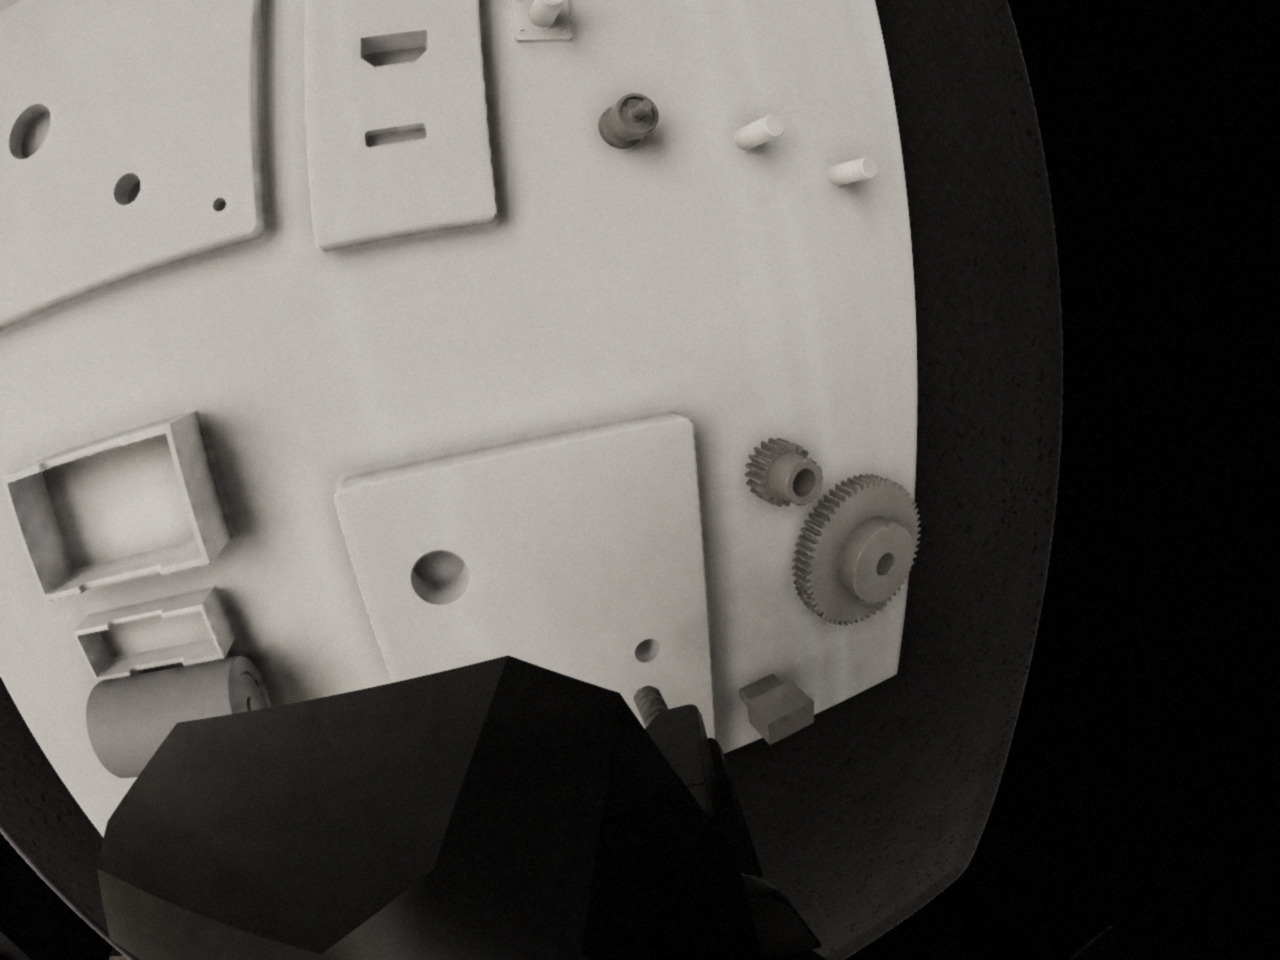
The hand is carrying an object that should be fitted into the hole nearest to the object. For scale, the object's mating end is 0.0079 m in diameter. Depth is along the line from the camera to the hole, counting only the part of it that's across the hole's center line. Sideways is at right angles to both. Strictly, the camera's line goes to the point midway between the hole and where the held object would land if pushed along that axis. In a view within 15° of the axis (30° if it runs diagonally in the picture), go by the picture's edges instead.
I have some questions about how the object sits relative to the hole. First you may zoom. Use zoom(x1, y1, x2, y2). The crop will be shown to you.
zoom(550, 620, 680, 750)
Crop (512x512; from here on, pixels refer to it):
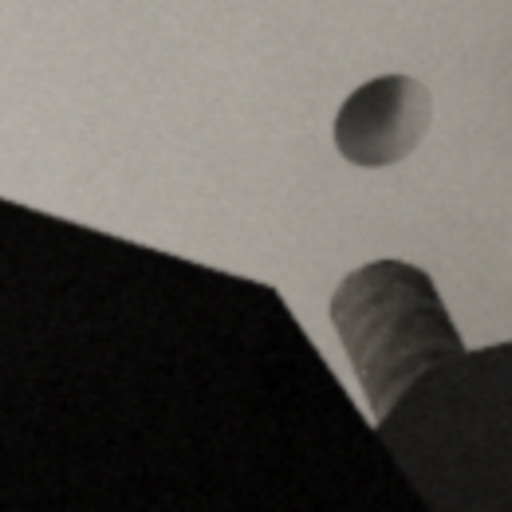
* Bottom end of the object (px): (381, 298)
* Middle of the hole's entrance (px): (385, 122)
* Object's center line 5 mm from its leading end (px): (400, 339)
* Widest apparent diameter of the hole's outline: 106 px
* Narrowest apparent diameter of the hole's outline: 82 px
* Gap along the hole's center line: 25.2 mm
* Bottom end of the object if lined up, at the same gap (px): (509, 284)
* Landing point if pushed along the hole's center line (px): (268, 130)
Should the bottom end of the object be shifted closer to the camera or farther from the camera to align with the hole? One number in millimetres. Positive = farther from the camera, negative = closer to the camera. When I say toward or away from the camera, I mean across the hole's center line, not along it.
+6.3
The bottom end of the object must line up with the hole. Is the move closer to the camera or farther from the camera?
Farther
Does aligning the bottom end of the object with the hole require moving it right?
Yes
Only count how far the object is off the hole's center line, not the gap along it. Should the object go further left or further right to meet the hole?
right
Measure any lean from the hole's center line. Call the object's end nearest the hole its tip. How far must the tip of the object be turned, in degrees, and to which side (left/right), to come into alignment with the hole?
6 degrees, left
